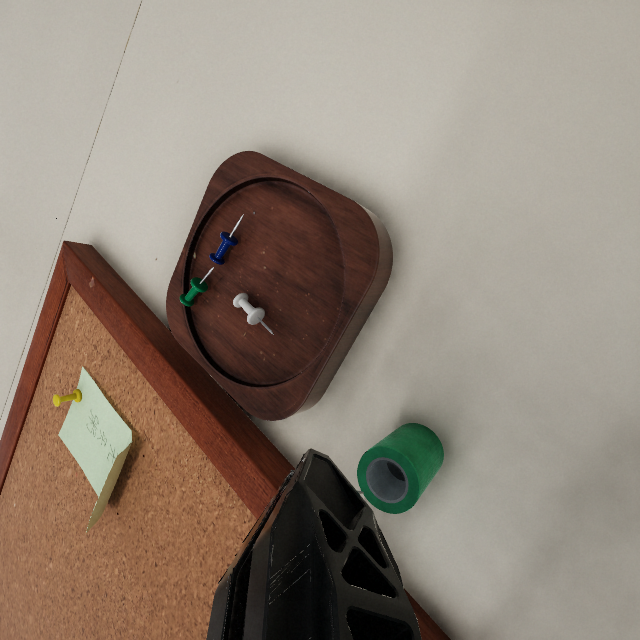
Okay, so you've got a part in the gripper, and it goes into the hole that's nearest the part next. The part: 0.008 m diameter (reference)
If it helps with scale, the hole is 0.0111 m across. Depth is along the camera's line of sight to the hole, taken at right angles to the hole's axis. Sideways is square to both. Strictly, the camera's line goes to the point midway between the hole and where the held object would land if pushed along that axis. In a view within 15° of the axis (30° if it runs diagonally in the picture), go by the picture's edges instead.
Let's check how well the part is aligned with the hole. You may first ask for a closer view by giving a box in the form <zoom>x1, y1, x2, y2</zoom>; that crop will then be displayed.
<zoom>300, 420, 420, 540</zoom>
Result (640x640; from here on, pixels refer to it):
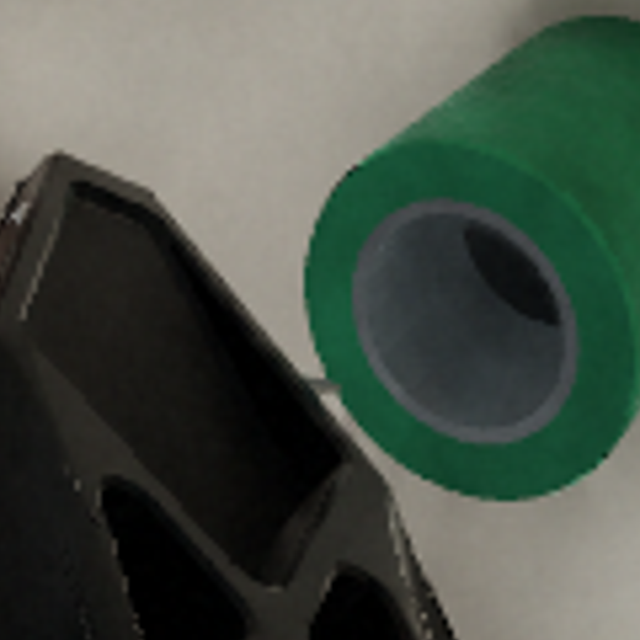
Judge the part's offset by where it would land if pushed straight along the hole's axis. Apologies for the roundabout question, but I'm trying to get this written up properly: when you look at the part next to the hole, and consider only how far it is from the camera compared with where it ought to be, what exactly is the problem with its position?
It's too far from the camera
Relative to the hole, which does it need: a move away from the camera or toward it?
toward
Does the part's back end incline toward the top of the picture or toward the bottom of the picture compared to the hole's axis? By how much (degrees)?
28 degrees up
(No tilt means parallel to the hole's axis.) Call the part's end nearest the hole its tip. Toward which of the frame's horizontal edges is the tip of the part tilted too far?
Toward the bottom edge
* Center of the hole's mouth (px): (461, 320)
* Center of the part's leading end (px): (342, 387)
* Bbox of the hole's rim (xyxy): [365, 214, 563, 428]
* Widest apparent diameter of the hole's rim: 230 px
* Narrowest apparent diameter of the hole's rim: 181 px
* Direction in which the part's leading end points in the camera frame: [0.76, 0.30, 0.58]
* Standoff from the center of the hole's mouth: 4 mm
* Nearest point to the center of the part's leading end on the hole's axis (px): (433, 350)
